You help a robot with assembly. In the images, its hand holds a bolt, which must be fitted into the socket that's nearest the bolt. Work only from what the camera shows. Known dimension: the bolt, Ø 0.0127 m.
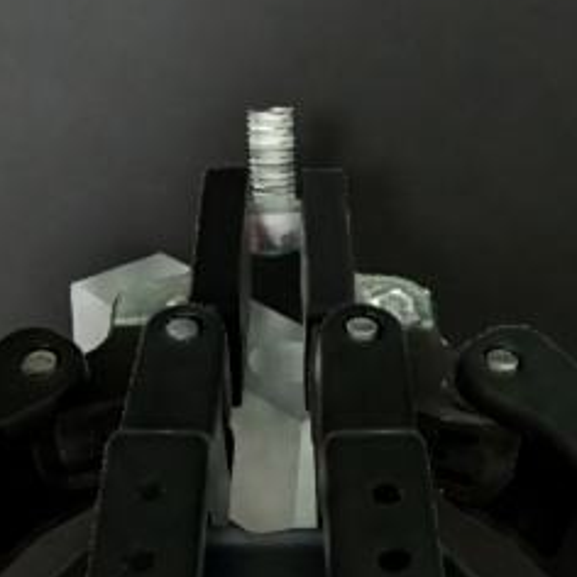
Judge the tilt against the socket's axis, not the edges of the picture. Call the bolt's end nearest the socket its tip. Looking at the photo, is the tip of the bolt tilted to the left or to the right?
To the right.
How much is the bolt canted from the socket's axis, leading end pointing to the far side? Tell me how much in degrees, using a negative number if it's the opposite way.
-11
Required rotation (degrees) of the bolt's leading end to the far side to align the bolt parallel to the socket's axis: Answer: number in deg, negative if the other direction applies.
11
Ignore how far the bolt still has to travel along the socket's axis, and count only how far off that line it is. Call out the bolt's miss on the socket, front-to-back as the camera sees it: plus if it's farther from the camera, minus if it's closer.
+2.1 mm
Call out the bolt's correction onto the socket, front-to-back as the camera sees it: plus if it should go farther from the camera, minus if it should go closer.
-2.1 mm
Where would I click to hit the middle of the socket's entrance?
x=287, y=361
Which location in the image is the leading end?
x=274, y=248
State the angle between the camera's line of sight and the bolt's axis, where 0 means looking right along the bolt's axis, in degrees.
76°
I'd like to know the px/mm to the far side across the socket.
2.8
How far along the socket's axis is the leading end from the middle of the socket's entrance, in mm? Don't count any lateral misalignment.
21.7 mm
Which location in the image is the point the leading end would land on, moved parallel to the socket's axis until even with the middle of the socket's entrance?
x=269, y=354
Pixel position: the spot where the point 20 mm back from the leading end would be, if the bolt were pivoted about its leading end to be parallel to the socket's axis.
x=279, y=139
